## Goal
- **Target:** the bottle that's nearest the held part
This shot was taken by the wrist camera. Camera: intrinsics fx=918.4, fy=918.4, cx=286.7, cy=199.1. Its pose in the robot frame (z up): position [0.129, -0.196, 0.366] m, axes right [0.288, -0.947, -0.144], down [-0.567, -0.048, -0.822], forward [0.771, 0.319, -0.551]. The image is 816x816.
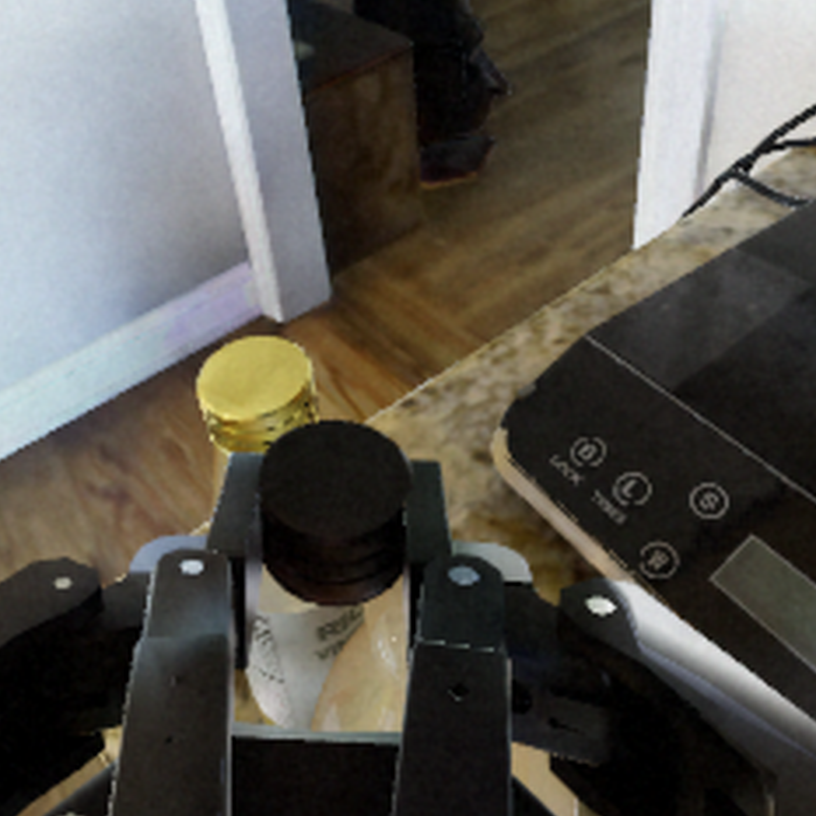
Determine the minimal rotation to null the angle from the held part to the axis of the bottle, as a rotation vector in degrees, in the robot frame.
[-5, -3, 0]
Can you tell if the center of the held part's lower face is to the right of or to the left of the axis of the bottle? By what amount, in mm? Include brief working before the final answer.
Lower end at (335, 538), bottle at (422, 599)
Gap along the axis ≈ 24.5 mm
Pushed straight on, it lands at (348, 611)
Its miss has a component of 74.9 px to the left
Scale that way ≈ 4.78 px/mm
Offset = 74.9 / 4.78 = 15.7 mm
Answer: left, 15.7 mm
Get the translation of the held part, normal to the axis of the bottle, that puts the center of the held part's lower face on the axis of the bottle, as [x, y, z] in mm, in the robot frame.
[5.7, -14.6, 0.0]
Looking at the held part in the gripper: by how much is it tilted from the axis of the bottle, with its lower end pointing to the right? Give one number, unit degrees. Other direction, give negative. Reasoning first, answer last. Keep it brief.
Lower end at (335, 538)
10 mm back along its center line: (334, 504)
If it were straight, that would be at (328, 506)
The difference has a component of 5.6 px to the right
At about 5.29 px/mm, that's 5.6 / 5.29 = 1.1 mm
Its top leans asin(1.1 / 10) = 6° that way, so its lower end points to the left
Answer: -6
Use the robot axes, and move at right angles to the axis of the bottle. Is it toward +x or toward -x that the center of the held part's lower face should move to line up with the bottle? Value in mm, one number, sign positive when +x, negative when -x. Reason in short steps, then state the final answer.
Move to the right ≈ 15.7 mm, along [0.34, -0.94, 0.00]
Move away from the viewer ≈ 0.5 mm, along [0.94, 0.34, 0.00]
x: 15.7 × 0.34 + 0.5 × 0.94 = 5.8 mm
Answer: 5.8
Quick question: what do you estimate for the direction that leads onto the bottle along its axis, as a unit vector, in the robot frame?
[0.00, 0.00, -1.00]
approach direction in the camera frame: [0.14, 0.82, 0.55]
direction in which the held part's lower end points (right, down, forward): [0.04, 0.84, 0.53]
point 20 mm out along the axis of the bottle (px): (416, 540)
